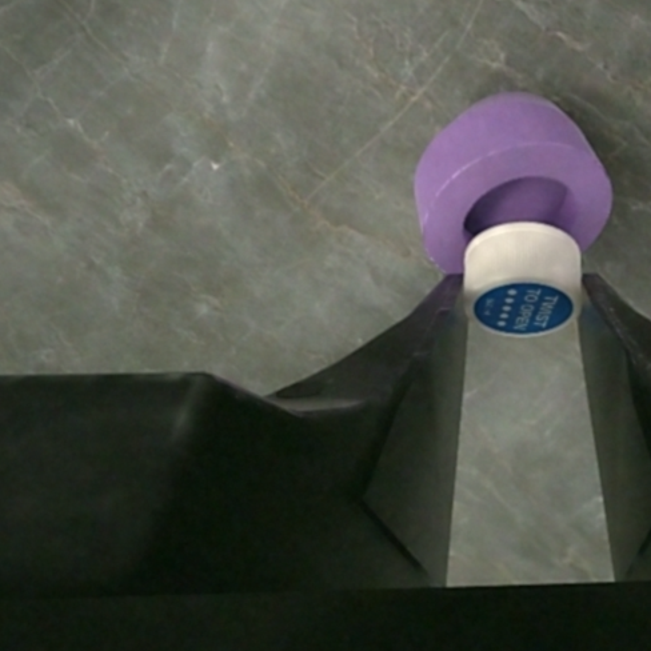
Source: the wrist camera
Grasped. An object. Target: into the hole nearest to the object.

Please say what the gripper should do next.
Tilt the object's rear end 15.4° right and 2.2° closer to the camera, pivoting on its leading end. Move the object 3.1 mm right and 3.8 mm closer to the camera. Then guide it straight in.
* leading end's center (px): (522, 258)
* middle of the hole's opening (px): (521, 222)
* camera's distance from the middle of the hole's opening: 14.9 cm
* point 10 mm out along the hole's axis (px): (531, 249)
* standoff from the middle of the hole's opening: 8.7 mm
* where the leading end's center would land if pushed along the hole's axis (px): (514, 235)
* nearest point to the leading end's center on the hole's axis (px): (530, 245)
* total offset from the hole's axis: 4.9 mm
